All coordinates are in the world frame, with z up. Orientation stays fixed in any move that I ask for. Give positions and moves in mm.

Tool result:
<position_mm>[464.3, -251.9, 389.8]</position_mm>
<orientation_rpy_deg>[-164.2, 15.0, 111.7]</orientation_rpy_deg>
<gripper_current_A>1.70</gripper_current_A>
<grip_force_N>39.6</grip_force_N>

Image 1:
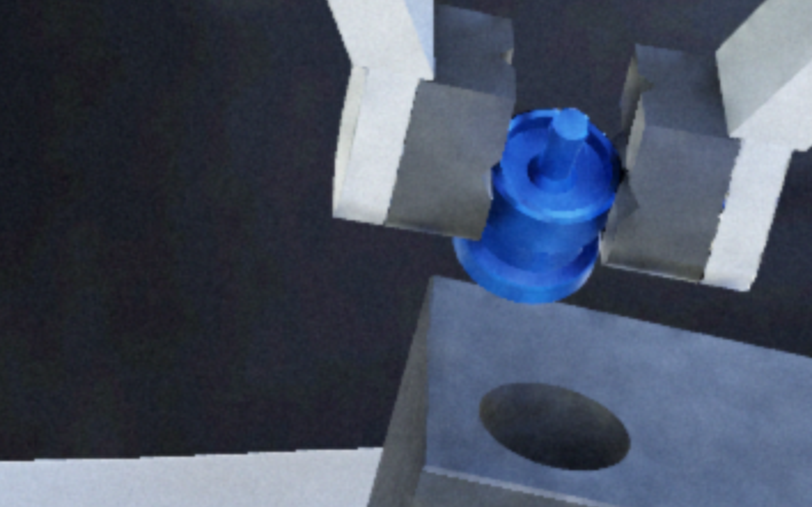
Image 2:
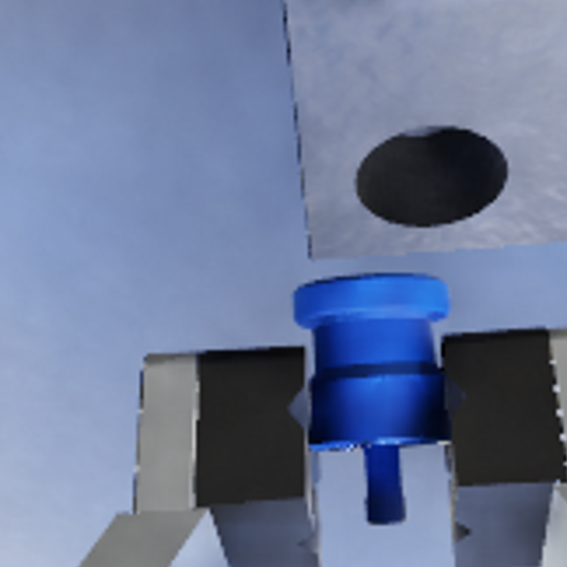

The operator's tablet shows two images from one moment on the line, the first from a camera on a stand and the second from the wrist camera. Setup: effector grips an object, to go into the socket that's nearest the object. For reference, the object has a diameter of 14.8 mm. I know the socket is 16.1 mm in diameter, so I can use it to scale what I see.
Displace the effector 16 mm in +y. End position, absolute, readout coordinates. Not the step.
[464.3, -235.9, 389.8]
